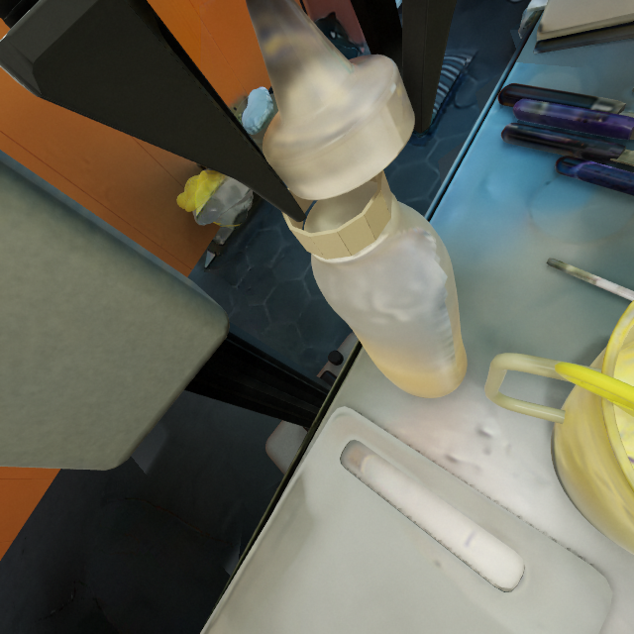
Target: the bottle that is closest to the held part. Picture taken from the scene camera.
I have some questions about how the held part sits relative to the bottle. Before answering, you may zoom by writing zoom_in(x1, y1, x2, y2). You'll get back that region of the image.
zoom_in(220, 0, 590, 370)
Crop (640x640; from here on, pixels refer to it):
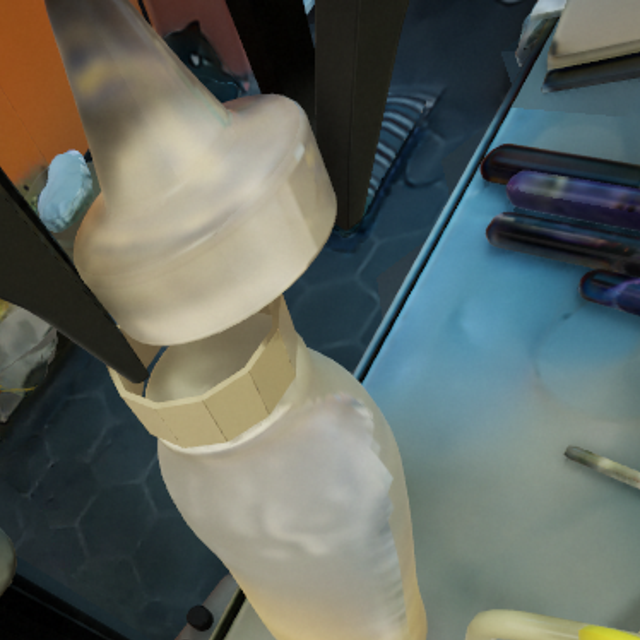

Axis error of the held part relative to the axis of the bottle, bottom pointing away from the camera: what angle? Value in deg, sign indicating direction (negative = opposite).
-10

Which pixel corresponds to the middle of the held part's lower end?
(222, 263)

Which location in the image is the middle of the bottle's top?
(189, 329)

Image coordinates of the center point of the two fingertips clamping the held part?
(232, 293)

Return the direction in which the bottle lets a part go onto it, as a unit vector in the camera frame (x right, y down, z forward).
[0.41, 0.40, 0.82]

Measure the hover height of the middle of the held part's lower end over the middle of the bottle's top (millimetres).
10.9 mm

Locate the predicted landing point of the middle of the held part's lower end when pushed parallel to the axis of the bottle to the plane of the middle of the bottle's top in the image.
(240, 306)
